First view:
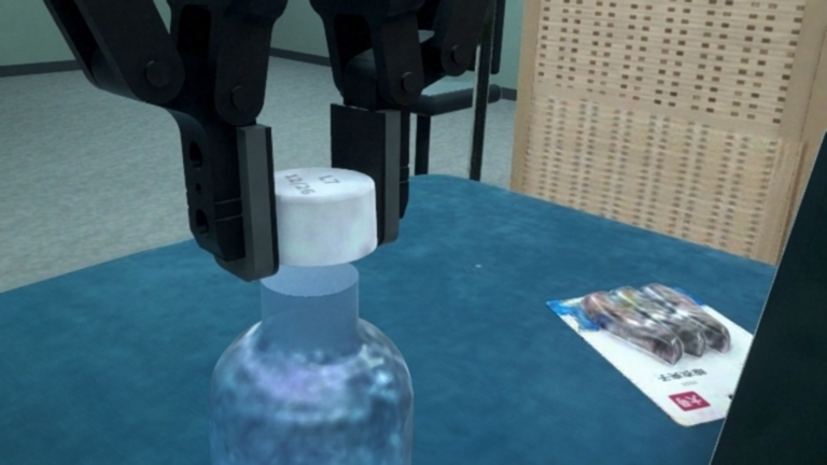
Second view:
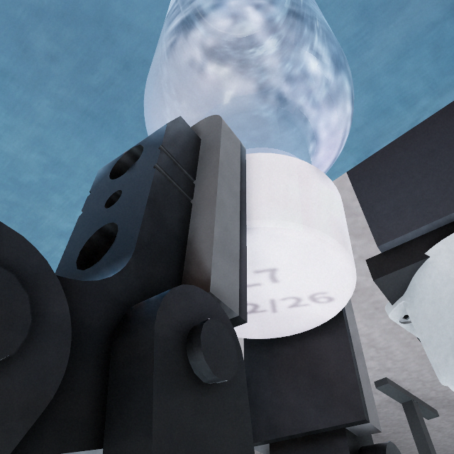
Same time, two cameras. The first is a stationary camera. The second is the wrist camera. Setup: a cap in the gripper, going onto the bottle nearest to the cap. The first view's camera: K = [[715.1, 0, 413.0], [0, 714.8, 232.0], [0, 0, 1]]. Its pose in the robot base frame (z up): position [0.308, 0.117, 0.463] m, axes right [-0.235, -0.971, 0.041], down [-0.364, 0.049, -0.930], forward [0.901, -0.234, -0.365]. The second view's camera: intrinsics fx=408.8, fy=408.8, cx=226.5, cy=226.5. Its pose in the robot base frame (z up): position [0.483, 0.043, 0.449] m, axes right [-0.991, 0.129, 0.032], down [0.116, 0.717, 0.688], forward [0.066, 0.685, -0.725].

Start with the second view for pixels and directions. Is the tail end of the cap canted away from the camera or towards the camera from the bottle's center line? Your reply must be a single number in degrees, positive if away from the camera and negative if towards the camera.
1
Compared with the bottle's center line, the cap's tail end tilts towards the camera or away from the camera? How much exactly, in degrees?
away, 1 degree
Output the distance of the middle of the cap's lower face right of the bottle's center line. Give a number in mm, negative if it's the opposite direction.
-0.1
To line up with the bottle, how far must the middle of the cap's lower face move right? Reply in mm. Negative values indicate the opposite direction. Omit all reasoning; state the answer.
0.1
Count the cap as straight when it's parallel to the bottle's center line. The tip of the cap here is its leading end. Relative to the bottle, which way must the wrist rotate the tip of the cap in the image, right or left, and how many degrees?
Left, 3 degrees
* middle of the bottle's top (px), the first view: (309, 274)
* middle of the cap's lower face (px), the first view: (315, 245)
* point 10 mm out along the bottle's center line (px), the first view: (309, 239)
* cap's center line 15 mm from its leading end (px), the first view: (313, 190)
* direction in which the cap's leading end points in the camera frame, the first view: [0.00, 0.95, 0.32]
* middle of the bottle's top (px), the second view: (256, 200)
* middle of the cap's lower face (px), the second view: (258, 220)
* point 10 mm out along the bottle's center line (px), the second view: (261, 233)
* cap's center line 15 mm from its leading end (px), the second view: (261, 281)
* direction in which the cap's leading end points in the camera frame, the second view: [0.02, -0.71, 0.70]
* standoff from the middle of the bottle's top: 8.2 mm
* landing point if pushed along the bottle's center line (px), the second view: (255, 193)
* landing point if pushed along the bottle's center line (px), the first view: (316, 273)
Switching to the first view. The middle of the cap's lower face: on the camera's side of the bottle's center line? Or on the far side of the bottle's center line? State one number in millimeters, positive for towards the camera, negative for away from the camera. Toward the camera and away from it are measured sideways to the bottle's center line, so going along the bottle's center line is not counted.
-0.3
